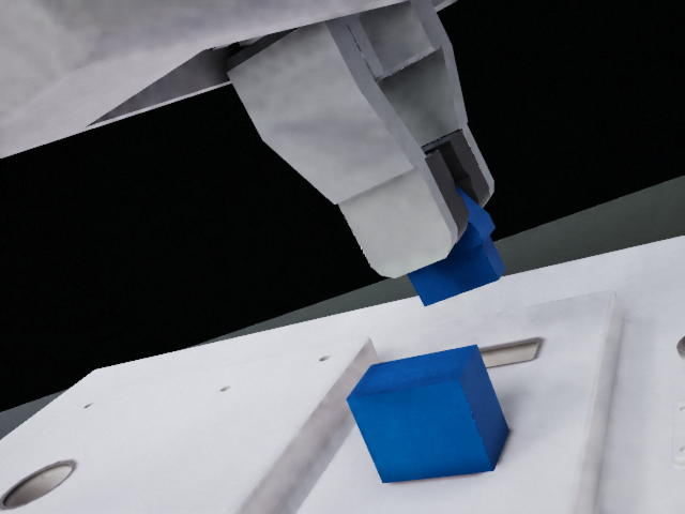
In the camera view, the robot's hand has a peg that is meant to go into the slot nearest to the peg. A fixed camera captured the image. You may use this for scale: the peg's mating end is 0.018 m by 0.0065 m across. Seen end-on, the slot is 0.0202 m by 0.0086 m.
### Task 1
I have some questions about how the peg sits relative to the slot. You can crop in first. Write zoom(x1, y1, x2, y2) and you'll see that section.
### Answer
zoom(370, 200, 570, 400)
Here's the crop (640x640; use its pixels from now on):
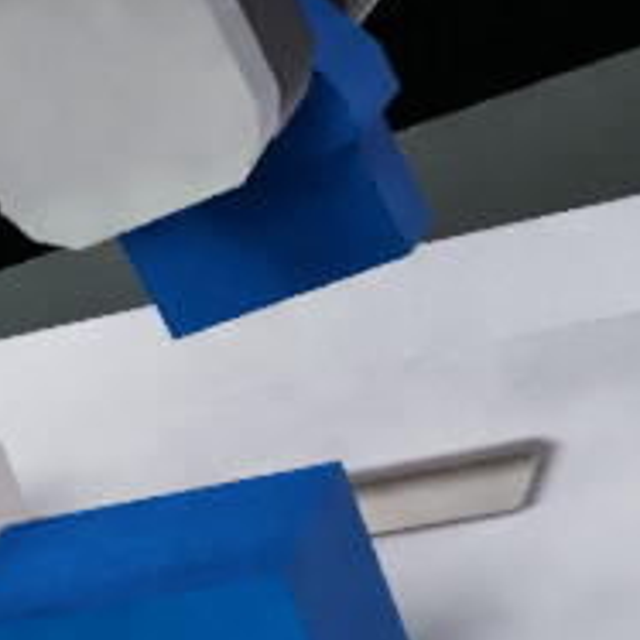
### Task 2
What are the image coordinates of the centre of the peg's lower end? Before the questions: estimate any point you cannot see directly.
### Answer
x=302, y=281
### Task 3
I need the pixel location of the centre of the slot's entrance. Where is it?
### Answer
x=385, y=501
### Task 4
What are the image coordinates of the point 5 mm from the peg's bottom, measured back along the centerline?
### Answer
x=268, y=215
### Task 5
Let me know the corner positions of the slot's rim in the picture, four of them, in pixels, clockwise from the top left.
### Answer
x=264, y=496, x=541, y=445, x=519, y=506, x=231, y=556
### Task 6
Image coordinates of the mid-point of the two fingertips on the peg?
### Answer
x=246, y=134
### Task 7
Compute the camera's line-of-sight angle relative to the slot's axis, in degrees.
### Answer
67
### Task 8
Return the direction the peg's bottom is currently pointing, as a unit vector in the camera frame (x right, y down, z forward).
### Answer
[0.47, 0.87, 0.15]
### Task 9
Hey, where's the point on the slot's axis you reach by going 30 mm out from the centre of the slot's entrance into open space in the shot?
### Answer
x=235, y=96
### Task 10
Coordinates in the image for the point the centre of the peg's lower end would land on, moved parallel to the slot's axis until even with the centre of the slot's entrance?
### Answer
x=384, y=502
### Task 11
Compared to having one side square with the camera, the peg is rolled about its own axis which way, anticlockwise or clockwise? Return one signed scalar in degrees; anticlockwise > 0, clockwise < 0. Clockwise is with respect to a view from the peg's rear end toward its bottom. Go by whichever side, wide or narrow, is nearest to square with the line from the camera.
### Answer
-23
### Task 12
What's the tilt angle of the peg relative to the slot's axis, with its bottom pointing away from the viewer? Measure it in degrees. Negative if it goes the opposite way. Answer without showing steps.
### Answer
-3
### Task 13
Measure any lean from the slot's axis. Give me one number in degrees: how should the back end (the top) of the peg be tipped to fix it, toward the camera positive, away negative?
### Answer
+3°
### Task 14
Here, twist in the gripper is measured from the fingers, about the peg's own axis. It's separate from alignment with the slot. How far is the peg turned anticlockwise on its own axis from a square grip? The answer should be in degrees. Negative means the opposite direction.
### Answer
0
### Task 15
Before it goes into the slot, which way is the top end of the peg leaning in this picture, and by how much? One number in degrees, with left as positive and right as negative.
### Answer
6°
